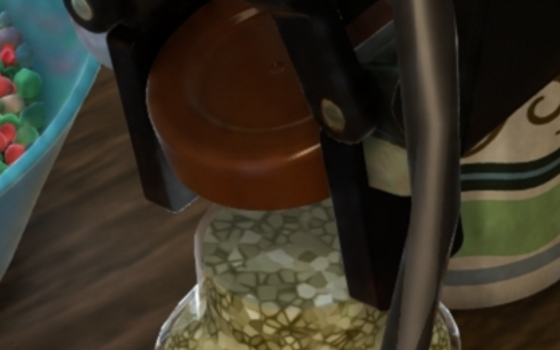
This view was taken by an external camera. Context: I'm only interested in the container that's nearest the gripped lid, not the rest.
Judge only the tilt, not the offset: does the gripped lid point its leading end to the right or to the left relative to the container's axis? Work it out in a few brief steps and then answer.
Leading end at (292,112)
10 mm back along its center line: (277,70)
If it were straight, that would be at (289,65)
The difference has a component of 12.1 px to the left
At about 6.11 px/mm, that's 12.1 / 6.11 = 2.0 mm
Its tail end leans asin(2.0 / 10) = 12° that way, so its leading end points to the right
Answer: right
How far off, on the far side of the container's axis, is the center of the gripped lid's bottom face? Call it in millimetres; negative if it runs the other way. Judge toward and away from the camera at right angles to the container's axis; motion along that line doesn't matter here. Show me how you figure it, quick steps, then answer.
Leading end at (292,112), container at (300,238)
Gap along the axis ≈ 29.1 mm
Pushed straight on, it lands at (302,242)
Its miss has a component of 4.5 px nearer to the camera
Scale that way ≈ 3.85 px/mm
Offset = 4.5 / 3.85 = 1.2 mm
Answer: -1.2
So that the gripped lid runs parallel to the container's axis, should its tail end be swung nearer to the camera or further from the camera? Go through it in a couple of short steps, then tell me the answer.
If it were straight, the gripped lid would be seen about 51° from end-on
It's seen about 47° from end-on
Its tail end leans 51 - 47 = 4° nearer to the camera, so its leading end points further from the camera
Answer: further
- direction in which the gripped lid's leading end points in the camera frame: [0.29, 0.64, 0.71]
